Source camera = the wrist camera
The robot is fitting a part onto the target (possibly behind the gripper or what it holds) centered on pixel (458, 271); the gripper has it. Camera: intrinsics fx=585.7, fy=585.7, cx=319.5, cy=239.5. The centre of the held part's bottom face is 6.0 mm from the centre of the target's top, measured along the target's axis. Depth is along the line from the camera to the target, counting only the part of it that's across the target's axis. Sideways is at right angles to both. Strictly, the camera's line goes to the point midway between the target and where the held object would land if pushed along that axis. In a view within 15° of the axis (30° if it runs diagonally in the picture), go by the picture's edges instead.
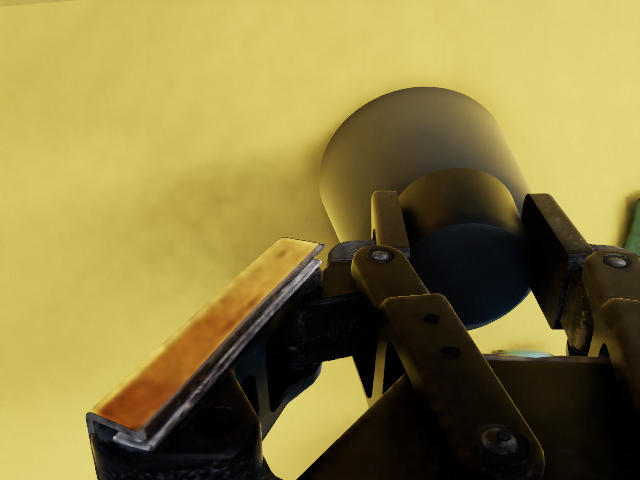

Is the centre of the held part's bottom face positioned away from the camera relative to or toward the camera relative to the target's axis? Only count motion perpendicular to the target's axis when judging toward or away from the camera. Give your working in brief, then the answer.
Leading end at [451, 221], target at [458, 271]
Gap along the axis ≈ 6.0 mm
Pushed straight on, it lands at [446, 211]
Its miss has a component of 60.5 px toward the camera
Scale that way ≈ 2.42 px/mm
Offset = 60.5 / 2.42 = 25.0 mm
Answer: toward
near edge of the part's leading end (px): [429, 172]
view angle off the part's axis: 36 degrees
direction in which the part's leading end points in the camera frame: [0.04, -0.60, 0.80]
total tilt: 7 degrees
